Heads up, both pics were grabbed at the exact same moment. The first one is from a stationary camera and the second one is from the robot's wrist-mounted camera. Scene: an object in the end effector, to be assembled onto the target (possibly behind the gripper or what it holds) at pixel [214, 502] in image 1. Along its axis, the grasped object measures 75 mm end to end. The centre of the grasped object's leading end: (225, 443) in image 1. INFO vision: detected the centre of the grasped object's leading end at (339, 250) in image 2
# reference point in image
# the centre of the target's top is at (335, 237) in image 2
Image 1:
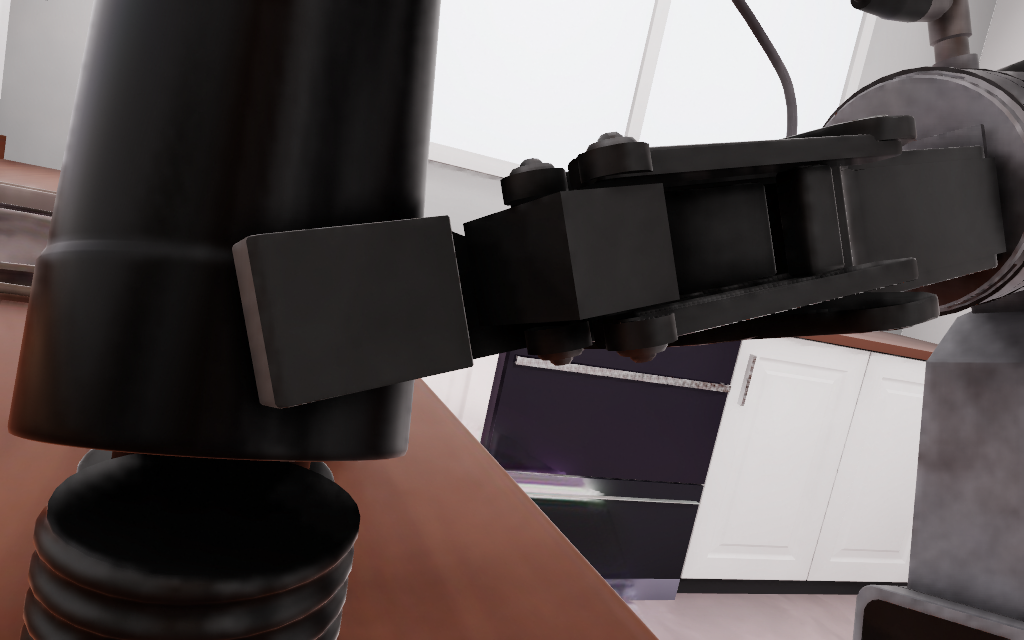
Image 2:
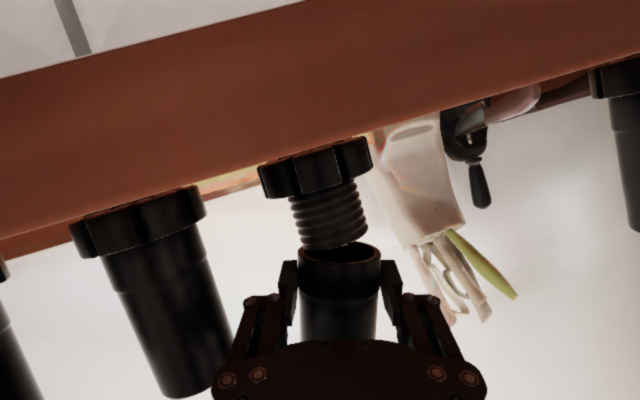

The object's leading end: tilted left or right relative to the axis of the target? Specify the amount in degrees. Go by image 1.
Right, 2 degrees

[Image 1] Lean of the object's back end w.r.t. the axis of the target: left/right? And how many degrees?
Left, 2 degrees

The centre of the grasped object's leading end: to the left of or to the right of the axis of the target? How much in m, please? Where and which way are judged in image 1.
Right, 0.0001 m

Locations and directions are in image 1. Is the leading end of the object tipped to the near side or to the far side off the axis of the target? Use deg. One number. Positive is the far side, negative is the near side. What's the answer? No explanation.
-16
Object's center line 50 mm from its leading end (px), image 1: (277, 50)
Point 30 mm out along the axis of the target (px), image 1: (254, 259)
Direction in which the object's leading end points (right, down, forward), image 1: [-0.08, 0.99, -0.13]
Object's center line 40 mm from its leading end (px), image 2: (337, 321)
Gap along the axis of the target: 0.0076 m
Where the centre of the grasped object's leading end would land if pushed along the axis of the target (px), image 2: (335, 237)
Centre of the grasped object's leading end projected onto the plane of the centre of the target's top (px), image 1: (215, 502)

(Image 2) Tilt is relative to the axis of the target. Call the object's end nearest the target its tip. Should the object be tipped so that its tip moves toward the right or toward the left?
Its tip should move toward the left.

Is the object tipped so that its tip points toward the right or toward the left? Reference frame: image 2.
Its tip points toward the right.

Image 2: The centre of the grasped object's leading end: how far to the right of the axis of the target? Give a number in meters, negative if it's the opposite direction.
0.0000
